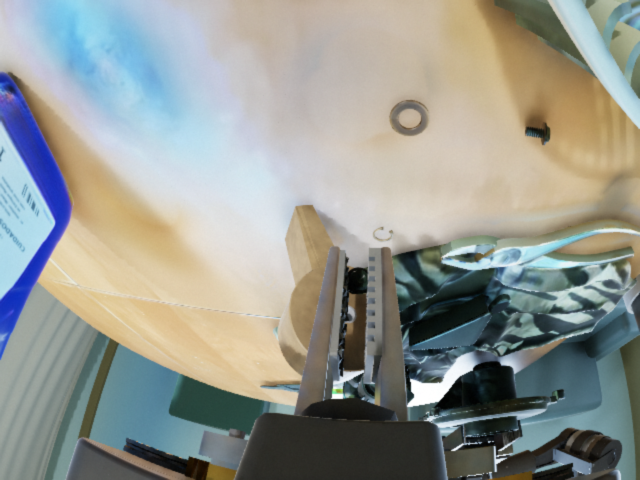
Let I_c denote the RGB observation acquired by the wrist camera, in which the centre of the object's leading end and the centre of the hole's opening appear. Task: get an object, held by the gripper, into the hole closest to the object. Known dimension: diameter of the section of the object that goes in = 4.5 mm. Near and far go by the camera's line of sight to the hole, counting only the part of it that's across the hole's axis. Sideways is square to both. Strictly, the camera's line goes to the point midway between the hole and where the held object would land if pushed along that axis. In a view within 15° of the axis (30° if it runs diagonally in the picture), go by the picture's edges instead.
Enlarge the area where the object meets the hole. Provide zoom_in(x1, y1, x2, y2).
zoom_in(300, 250, 400, 350)
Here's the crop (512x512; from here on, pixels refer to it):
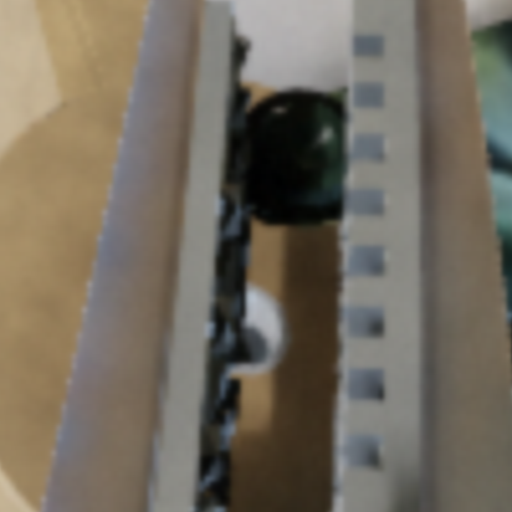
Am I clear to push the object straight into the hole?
Not yet. Swing the object's tail end 11.8° farther from the camera, pivoting on its leading end. Move the object 5 mm right. Then guide it straight in.
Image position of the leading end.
(273, 198)
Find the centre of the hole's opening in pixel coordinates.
(242, 327)
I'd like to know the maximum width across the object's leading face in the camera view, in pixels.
62
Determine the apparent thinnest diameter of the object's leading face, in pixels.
56
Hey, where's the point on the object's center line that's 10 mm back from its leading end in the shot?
(308, 151)
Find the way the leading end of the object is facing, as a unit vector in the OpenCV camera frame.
[-0.14, 0.46, 0.87]
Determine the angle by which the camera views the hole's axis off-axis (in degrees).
31.1
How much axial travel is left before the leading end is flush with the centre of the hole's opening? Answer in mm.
17 mm
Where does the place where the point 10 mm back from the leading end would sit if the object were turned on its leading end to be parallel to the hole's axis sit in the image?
(325, 132)
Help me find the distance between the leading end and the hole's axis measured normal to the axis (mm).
5
